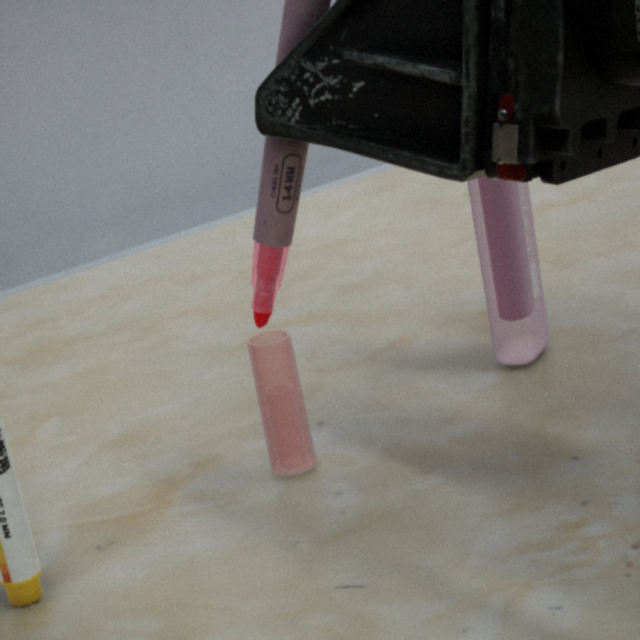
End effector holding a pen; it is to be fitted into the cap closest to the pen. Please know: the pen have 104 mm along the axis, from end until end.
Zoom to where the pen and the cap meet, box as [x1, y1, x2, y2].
[200, 230, 330, 360]
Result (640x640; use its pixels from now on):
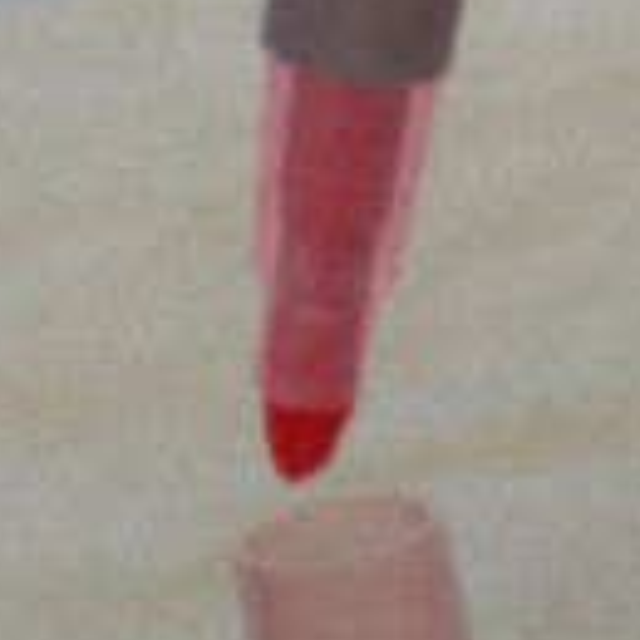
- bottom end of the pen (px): (293, 481)
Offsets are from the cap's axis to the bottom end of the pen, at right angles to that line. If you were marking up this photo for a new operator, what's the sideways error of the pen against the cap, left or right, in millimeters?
Left, 1.9 mm
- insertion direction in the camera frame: [0.18, 0.93, 0.31]
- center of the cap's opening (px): (337, 529)
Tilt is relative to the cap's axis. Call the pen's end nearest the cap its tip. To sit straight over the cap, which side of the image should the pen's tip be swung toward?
Right
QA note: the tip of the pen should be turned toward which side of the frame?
Right
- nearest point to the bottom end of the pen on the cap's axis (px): (325, 471)
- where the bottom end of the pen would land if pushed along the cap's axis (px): (305, 540)
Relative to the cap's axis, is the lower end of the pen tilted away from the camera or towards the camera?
away
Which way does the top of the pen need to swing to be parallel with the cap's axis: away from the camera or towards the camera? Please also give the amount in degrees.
away, 4°
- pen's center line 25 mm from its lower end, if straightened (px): (211, 71)
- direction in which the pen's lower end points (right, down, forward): [-0.15, 0.92, 0.35]
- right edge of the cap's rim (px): (429, 511)
